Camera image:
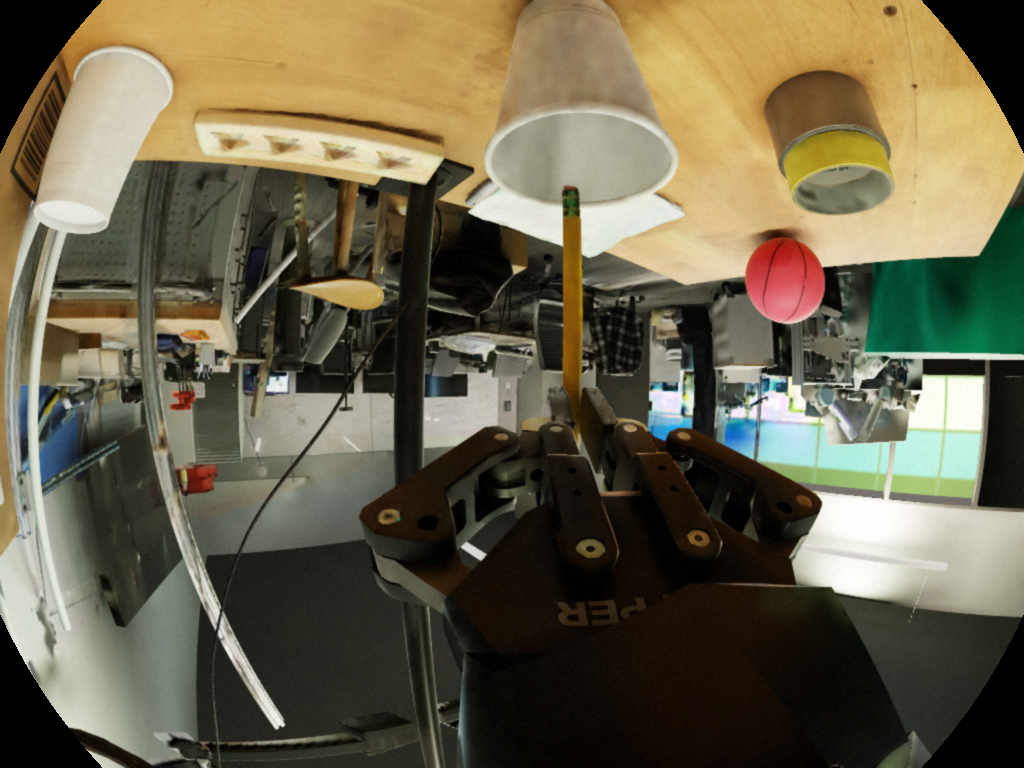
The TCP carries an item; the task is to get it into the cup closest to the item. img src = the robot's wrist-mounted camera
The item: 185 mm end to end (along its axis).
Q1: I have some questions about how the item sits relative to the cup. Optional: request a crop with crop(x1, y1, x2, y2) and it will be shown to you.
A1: crop(420, 60, 760, 400)
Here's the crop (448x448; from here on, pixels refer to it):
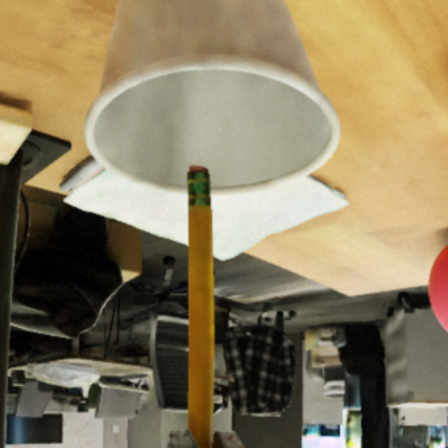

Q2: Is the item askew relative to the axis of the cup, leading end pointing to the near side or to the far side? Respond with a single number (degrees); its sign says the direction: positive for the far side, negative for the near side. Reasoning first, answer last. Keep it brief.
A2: If it were straight, the item would be seen about 61° from end-on
It's seen about 60° from end-on
Its rear end leans 61 - 60 = 1° to the near side, so its leading end points to the far side
Answer: +1

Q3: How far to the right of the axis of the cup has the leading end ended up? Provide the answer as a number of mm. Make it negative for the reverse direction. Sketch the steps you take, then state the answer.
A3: Leading end at (198, 166), cup at (212, 143)
Gap along the axis ≈ 0.1 mm
Pushed straight in, it lands at (198, 166)
Its miss has a component of 15.4 px left
Scale that way ≈ 2.76 px/mm
Offset = 15.4 / 2.76 = 5.6 mm
Answer: -5.6

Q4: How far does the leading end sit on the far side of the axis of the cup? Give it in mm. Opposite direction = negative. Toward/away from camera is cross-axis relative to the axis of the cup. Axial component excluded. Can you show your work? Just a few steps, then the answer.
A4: Leading end at (198, 166), cup at (212, 143)
Gap along the axis ≈ 0.1 mm
Pushed straight in, it lands at (198, 166)
Its miss has a component of 22.7 px to the far side
Scale that way ≈ 1.33 px/mm
Offset = 22.7 / 1.33 = 17.1 mm
Answer: +17.1

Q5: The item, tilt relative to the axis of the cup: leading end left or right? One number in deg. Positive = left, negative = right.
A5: 0
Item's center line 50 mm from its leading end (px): (200, 289)
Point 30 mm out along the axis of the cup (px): (216, 219)
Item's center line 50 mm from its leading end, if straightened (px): (201, 290)
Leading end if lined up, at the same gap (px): (212, 143)
